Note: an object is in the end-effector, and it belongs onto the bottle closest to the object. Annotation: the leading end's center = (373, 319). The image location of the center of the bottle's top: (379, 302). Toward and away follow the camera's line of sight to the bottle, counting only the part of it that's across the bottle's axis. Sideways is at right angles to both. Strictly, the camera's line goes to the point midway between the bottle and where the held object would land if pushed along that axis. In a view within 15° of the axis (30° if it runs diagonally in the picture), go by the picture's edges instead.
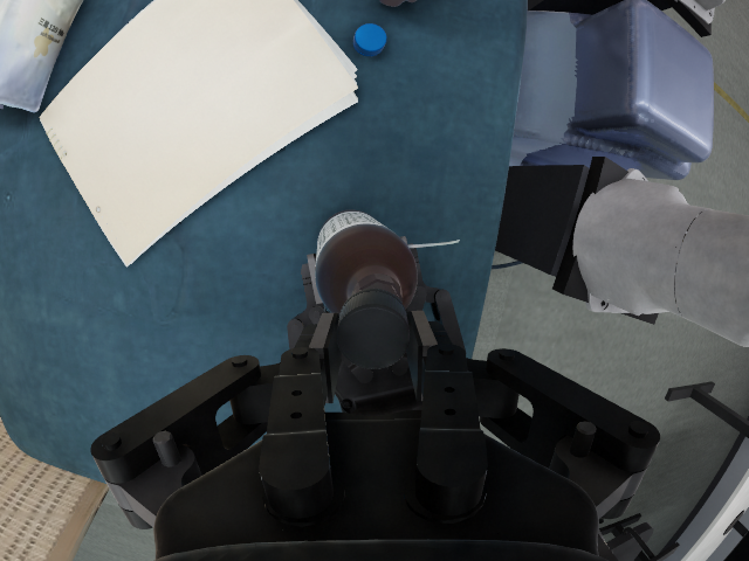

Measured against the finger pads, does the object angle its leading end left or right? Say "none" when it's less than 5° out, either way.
none

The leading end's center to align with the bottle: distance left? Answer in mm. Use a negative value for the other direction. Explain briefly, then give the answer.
Leading end at (373, 319), bottle at (379, 302)
Gap along the axis ≈ 23.2 mm
Pushed straight on, it lands at (366, 303)
Its miss has a component of 11.8 px left
Scale that way ≈ 2.0 px/mm
Offset = 11.8 / 2.0 = 5.9 mm
Answer: -5.9

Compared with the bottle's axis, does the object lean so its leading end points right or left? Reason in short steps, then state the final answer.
Leading end at (373, 319)
10 mm back along its center line: (373, 329)
If it were straight, that would be at (376, 328)
The difference has a component of 3.7 px left
At about 2.41 px/mm, that's 3.7 / 2.41 = 1.5 mm
Its back end leans asin(1.5 / 10) = 9° that way, so its leading end points right
Answer: right

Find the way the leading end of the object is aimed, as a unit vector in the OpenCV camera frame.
[0.00, -0.32, 0.95]

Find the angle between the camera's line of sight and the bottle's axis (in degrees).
21°

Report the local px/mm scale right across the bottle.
2.0

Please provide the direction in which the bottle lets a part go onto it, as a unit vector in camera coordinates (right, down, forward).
[-0.14, -0.26, 0.95]
